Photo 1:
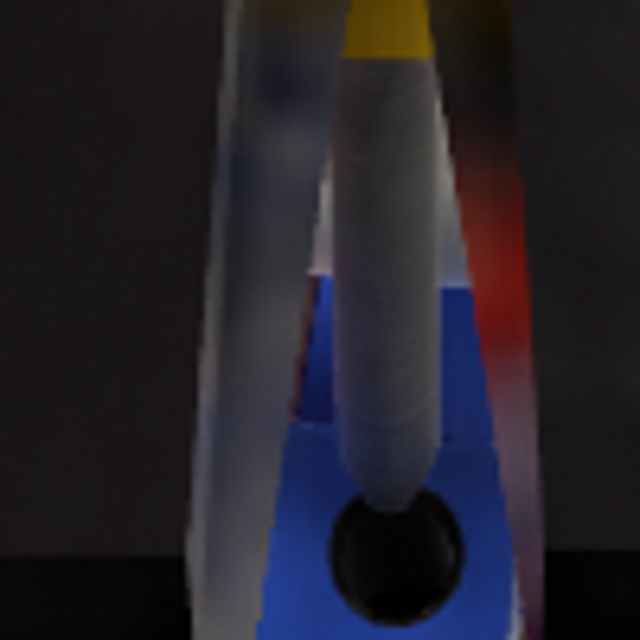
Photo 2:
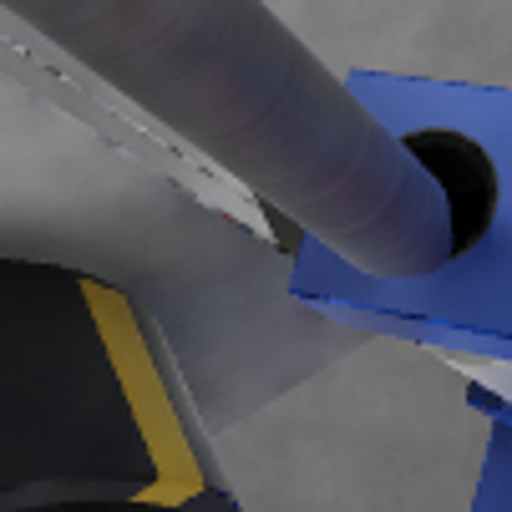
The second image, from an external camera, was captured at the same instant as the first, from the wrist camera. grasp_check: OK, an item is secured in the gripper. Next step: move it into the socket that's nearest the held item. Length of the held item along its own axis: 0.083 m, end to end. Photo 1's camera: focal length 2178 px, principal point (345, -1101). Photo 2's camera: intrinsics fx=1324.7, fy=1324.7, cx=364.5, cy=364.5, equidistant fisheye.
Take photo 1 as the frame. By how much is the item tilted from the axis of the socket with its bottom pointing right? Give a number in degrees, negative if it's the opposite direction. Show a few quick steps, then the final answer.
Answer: Bottom at (388, 483)
30 mm back along its center line: (384, 193)
If it were straight, that would be at (357, 178)
The difference has a component of 25.3 px right
At about 15.6 px/mm, that's 25.3 / 15.6 = 1.6 mm
Its tail end leans asin(1.6 / 30) = 3° that way, so its bottom points left
=> -3
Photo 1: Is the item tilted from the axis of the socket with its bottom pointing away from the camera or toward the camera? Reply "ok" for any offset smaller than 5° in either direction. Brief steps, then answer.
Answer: If it were straight, the item would be seen about 32° from end-on
It's seen about 30° from end-on
Its tail end leans 32 - 30 = 2° toward the camera, so its bottom points away from the camera
=> ok
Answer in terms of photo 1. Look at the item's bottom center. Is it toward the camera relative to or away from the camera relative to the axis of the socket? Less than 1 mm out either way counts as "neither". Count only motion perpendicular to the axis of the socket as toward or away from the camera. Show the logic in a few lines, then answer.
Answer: Photo 1: bottom at (388, 483), socket at (396, 551)
Photo 2: bottom at (422, 246), socket at (428, 195)
Let g be the gap along the axis, d the offset away from photo 1's camera, and s the offset to the right in photo 1
s ≈ -0.1 mm
In photo 1 it looks 3.8 mm out along the axis: 0.52 g + 0.86 d = 3.8
In photo 2 it looks -2.0 mm out along the axis: 0.42 g - 0.67 d + 0.61 s = -2.0
Solving: g = 1.2 mm, d = 3.7 mm
=> away
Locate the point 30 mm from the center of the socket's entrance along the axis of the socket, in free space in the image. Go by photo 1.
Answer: (365, 245)
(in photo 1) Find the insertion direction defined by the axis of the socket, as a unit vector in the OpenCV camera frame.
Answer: [0.07, 0.93, 0.37]
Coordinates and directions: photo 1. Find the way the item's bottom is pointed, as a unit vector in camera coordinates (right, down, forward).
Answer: [0.02, 0.91, 0.41]
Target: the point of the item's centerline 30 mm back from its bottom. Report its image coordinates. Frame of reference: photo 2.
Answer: (178, 33)
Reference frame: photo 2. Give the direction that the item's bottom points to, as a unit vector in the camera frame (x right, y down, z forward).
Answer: [0.38, 0.23, 0.89]
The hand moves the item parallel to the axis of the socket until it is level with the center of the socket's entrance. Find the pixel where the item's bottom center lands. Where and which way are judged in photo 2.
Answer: (428, 252)
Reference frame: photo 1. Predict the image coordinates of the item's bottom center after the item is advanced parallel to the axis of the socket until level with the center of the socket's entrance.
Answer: (389, 495)
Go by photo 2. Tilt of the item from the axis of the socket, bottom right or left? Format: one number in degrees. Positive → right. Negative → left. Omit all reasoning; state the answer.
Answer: 3
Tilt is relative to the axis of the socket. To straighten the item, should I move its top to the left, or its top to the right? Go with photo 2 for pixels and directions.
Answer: Top to the right
